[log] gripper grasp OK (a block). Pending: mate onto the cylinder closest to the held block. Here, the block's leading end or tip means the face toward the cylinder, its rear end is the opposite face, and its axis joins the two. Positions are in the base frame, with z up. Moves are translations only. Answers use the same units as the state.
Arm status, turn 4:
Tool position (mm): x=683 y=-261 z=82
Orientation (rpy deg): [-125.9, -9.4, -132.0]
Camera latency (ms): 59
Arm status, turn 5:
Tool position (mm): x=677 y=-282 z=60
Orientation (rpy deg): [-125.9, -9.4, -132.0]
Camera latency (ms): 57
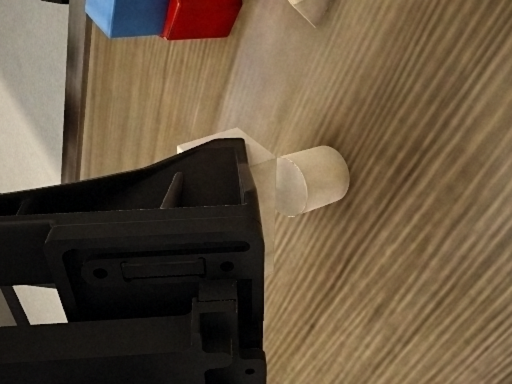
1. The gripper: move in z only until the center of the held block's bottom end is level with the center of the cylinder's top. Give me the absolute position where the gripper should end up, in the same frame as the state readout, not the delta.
x=677 y=-282 z=40

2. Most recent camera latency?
57 ms

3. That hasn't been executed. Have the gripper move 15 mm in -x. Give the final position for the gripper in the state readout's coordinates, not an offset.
x=662 y=-282 z=60
